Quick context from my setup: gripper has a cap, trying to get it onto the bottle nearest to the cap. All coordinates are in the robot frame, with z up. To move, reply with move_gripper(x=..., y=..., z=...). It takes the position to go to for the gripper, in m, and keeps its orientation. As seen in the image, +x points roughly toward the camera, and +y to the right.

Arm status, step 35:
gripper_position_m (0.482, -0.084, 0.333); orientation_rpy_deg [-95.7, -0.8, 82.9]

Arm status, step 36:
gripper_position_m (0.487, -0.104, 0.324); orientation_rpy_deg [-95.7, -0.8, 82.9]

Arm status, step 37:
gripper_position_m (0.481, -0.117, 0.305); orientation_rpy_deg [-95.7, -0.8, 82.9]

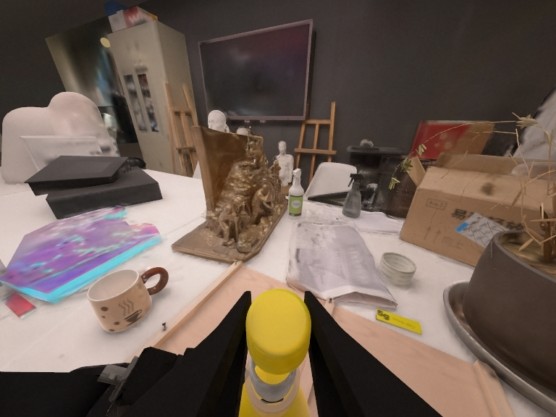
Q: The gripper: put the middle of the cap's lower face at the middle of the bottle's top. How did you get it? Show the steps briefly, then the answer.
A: Now at (0.481, -0.117, 0.305)
Move by (0.000, -0.003, -0.021)
x: 0.481 + 0.000 = 0.481
y: -0.117 - 0.003 = -0.120
z: 0.305 - 0.021 = 0.284
Final answer: move_gripper(x=0.481, y=-0.120, z=0.284)
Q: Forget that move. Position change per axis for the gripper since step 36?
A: (-0.006, -0.013, -0.019)
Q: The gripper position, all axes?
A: (0.481, -0.117, 0.305)
